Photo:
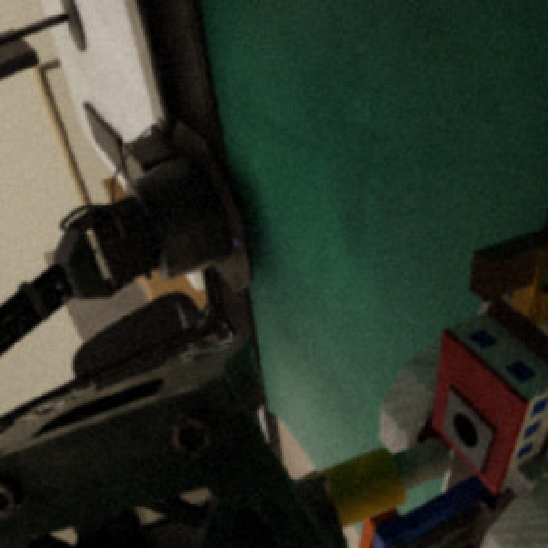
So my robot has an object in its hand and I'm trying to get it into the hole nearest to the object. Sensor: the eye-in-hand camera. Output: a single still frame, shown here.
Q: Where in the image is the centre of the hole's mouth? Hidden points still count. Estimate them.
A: (465, 430)

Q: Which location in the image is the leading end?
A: (444, 453)

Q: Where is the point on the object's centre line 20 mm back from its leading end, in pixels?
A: (395, 473)

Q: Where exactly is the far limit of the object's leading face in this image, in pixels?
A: (439, 456)

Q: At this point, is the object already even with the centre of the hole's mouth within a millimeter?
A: No

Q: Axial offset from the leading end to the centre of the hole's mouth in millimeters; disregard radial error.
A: 17.0 mm

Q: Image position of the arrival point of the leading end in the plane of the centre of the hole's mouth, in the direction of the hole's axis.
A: (478, 434)

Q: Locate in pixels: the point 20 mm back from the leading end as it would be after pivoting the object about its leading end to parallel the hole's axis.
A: (400, 477)

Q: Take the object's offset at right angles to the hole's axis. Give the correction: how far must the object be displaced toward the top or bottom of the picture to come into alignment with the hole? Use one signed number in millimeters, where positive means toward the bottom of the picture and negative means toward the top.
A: -4.0 mm

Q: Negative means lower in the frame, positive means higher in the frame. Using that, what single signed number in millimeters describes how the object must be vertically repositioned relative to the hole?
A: +4.0 mm

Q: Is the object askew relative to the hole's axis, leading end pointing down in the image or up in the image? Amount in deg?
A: Down, 6 deg

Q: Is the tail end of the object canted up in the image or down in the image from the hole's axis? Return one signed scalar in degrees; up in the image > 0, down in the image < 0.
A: 6

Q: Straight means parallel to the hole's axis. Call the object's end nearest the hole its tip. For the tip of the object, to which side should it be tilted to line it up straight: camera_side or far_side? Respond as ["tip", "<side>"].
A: ["tip", "far_side"]

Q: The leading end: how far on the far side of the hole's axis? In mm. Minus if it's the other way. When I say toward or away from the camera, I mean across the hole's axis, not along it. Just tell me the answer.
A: -7.6

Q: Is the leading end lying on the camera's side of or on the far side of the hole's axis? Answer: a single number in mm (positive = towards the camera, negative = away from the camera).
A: 7.6
